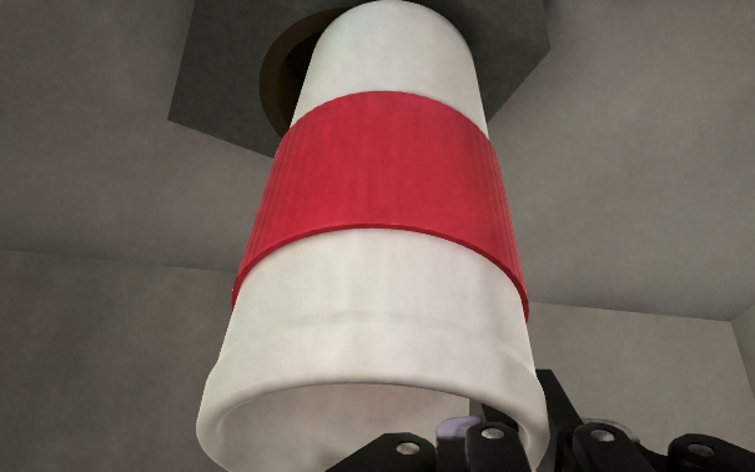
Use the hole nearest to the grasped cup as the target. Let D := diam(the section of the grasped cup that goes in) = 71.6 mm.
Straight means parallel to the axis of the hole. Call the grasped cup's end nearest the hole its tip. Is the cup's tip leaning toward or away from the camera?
It's leaning away from the camera.

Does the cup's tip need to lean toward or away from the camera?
It needs to lean toward the camera.

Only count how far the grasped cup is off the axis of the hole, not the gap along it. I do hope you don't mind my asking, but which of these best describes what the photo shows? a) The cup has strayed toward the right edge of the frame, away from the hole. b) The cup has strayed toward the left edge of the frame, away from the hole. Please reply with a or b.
a

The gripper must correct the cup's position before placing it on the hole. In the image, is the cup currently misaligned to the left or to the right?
To the right

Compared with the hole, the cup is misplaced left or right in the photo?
Right

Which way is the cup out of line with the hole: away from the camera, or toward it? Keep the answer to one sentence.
It is out of line toward the camera.
